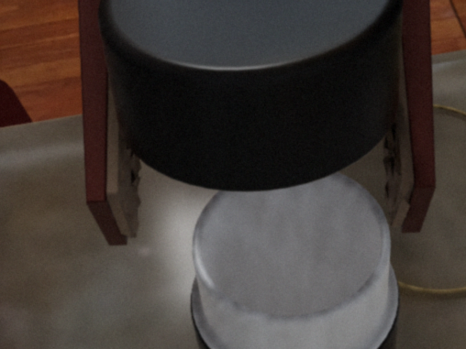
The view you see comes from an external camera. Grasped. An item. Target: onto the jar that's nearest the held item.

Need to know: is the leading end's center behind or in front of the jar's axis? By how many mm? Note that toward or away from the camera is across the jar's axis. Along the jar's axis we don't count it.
1.9 mm behind
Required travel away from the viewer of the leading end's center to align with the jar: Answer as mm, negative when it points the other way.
-1.9
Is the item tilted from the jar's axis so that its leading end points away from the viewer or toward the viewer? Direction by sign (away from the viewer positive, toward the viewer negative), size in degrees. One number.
-10
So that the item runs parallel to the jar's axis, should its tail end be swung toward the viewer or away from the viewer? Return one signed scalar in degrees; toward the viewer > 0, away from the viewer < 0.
+10
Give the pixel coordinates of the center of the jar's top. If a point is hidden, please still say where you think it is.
(290, 237)
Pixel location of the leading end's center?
(256, 101)
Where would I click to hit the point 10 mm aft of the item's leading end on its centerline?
(253, 54)
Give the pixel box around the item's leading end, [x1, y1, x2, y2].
[118, 27, 398, 192]
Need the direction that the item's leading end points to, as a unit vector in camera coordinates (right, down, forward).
[0.09, 0.71, 0.70]
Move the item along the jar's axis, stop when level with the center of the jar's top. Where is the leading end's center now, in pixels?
(266, 231)
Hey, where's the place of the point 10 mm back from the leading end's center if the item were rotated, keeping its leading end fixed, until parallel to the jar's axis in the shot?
(253, 60)
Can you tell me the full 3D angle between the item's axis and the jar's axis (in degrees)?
10
